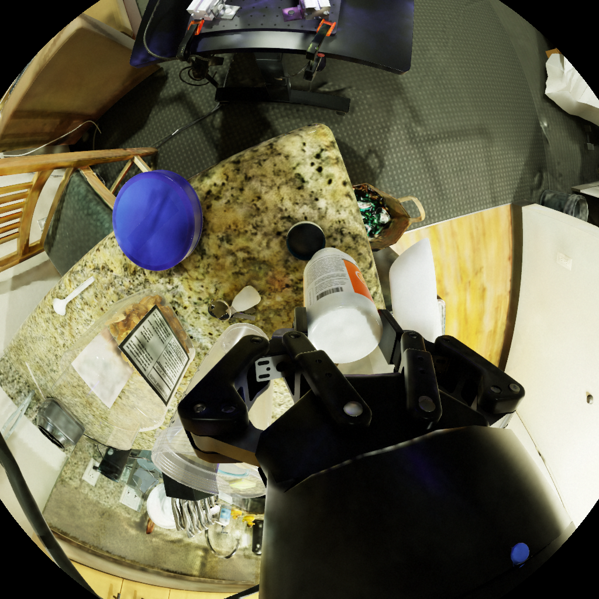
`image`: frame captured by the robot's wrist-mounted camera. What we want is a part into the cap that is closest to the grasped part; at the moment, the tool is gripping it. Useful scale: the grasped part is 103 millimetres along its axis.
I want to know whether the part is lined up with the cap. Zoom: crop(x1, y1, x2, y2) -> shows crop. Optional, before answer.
crop(180, 160, 370, 350)
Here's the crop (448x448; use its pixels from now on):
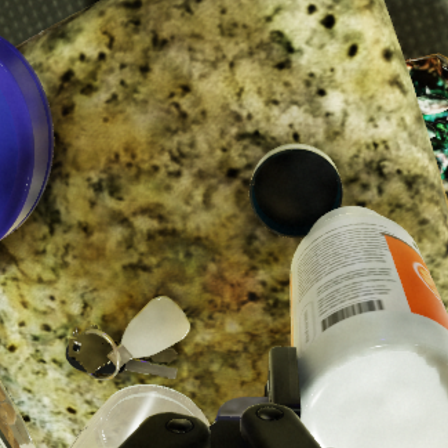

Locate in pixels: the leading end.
[350, 247]

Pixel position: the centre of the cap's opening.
[296, 194]

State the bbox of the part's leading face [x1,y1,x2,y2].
[306, 206, 394, 286]

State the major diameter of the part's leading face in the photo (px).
89 px

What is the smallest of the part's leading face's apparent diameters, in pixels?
80 px

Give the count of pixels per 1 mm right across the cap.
2.4

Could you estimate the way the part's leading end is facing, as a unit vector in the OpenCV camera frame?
[0.00, -0.56, 0.83]

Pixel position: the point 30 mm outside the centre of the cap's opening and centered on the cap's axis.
[296, 215]

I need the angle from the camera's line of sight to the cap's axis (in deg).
15.4°

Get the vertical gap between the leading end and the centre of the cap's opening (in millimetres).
16 mm

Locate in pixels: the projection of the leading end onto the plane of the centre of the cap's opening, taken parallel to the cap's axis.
[347, 234]

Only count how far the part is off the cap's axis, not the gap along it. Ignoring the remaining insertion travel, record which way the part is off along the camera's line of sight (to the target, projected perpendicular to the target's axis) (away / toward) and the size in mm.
Away, 22 mm

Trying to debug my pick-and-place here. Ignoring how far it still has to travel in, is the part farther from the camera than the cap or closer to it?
Farther

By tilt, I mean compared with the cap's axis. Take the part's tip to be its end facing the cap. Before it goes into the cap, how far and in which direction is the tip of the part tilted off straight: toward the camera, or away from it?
5.2° toward the camera

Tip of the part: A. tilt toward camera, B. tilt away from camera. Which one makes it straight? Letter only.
B
